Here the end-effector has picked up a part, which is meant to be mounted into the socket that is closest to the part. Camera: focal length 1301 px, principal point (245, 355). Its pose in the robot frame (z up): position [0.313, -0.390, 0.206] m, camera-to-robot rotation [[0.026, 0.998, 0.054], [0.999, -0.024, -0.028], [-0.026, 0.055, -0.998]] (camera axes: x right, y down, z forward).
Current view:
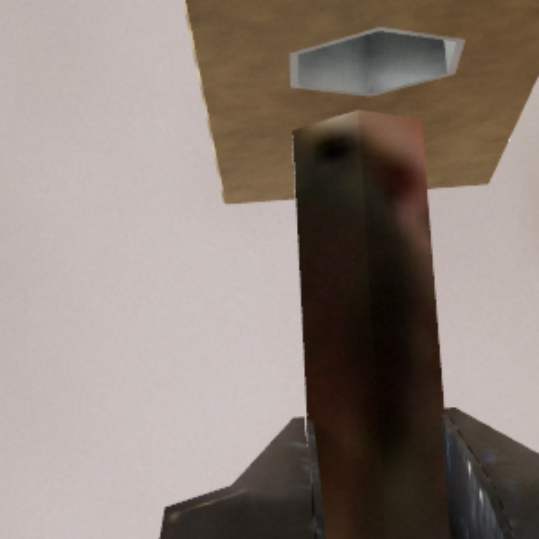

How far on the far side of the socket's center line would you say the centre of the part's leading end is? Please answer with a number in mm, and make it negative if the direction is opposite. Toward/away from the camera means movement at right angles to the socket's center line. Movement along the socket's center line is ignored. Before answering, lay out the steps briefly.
Leading end at (355, 139), socket at (374, 64)
Gap along the axis ≈ 8.0 mm
Pushed straight in, it lands at (349, 67)
Its miss has a component of 0.8 px farther from the camera
Scale that way ≈ 3.63 px/mm
Offset = 0.8 / 3.63 = 0.2 mm
=> +0.2
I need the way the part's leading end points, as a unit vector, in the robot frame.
[-0.95, -0.06, -0.31]
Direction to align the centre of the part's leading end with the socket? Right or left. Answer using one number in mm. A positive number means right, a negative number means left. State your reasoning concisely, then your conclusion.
Leading end at (355, 139), socket at (374, 64)
Gap along the axis ≈ 8.0 mm
Pushed straight in, it lands at (349, 67)
Its miss has a component of 25.5 px left
Scale that way ≈ 9.39 px/mm
Offset = 25.5 / 9.39 = 2.7 mm
=> +2.7
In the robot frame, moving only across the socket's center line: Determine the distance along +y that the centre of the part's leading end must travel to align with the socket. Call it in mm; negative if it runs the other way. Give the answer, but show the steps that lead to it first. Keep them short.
Move right ≈ 2.7 mm, along [-0.07, 0.99, 0.08]
Move farther from the camera ≈ -0.2 mm, along [0.23, 0.09, -0.97]
y: 2.7 × 0.99 + -0.2 × 0.09 = 2.7 mm
=> +2.7
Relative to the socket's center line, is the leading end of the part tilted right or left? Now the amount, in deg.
left, 1°
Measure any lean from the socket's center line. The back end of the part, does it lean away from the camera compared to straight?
No
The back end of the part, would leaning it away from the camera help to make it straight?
Yes
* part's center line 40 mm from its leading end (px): (393, 513)
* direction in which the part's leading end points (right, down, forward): [-0.07, -0.96, 0.26]
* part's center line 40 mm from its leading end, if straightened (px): (387, 517)
